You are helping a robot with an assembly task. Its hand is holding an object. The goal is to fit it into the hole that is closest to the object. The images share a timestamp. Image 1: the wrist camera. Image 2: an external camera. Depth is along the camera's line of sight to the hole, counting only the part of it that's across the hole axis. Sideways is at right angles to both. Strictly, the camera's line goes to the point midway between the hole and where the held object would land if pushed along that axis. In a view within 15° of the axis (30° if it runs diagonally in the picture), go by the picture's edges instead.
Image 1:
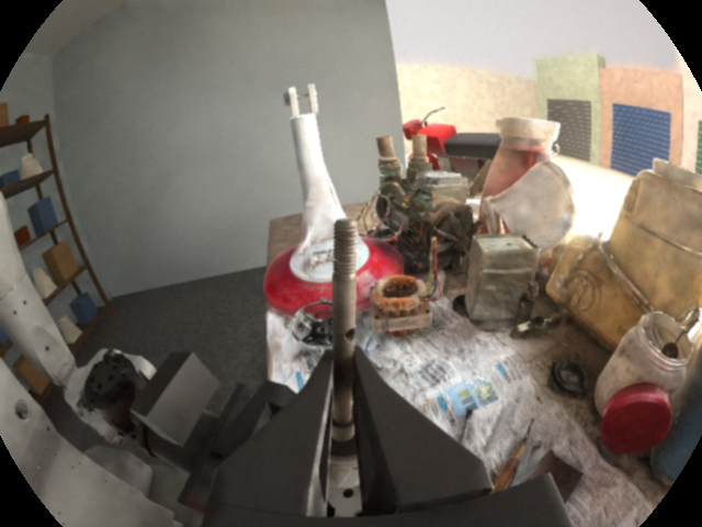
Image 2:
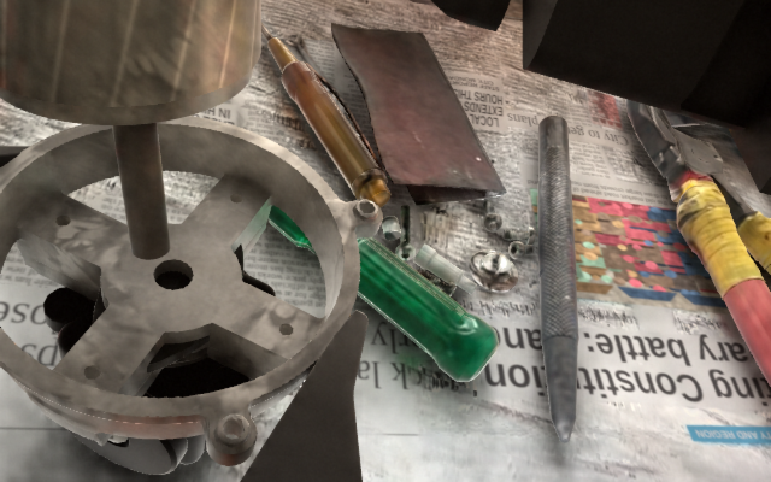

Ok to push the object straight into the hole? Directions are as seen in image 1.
No. Swing the object's tail end 13 degrees to the left and 5 degrees toward the viewer, pivoting on its lower end. Shift the object 4.8 mm toward the viewer. Then slide it straight in.
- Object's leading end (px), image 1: [341, 484]
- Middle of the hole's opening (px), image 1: [347, 492]
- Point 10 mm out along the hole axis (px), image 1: [345, 489]
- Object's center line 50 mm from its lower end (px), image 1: [342, 447]
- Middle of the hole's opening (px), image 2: [173, 274]
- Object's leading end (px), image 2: [151, 247]
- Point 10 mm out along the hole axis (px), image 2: [175, 246]
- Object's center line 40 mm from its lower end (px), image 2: [127, 67]
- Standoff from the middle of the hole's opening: 10.2 mm
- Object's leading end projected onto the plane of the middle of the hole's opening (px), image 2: [150, 277]
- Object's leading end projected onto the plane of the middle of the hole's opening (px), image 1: [343, 487]
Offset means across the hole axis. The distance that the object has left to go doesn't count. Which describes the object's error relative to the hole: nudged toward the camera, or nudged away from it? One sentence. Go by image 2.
It's nudged toward the camera.
